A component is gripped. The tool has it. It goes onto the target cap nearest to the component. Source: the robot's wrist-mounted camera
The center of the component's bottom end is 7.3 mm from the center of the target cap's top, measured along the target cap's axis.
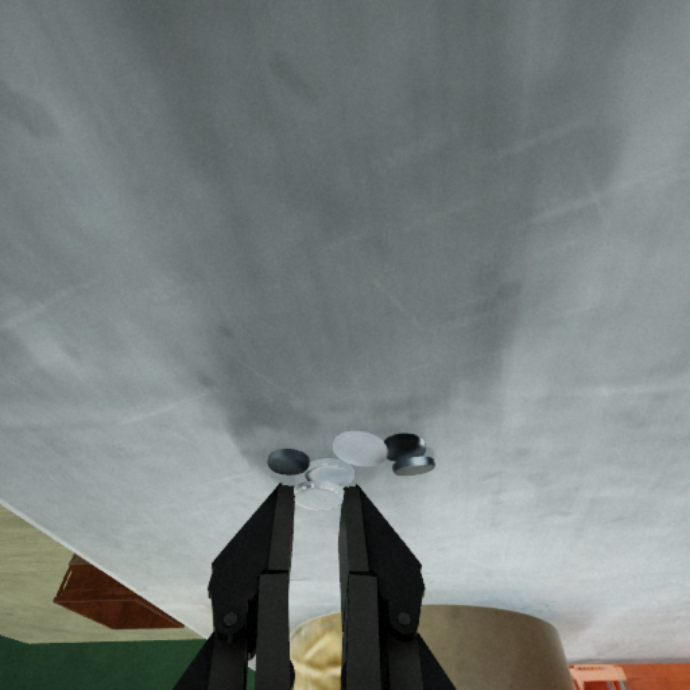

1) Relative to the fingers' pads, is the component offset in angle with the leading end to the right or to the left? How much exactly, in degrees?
Hard to tell from this view: somewhere between 4° left and 38° right. I'd look again from closer, or from another side.
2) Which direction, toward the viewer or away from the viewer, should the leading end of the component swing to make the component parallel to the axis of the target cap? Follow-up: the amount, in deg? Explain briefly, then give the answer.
If it were straight, the component would be seen about 64° from end-on
It's seen about 64° from end-on
Its back end leans 64 - 64 = 0°
Final answer: 0°
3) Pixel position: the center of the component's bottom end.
[318, 492]
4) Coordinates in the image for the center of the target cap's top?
[329, 477]
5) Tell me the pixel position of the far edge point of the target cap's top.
[328, 489]
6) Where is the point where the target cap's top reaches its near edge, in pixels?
[330, 464]
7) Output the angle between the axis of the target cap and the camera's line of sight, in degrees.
63
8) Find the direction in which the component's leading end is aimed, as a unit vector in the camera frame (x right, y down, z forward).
[0.03, -0.71, 0.70]
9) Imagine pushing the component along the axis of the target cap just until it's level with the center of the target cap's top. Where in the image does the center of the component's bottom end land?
[319, 474]
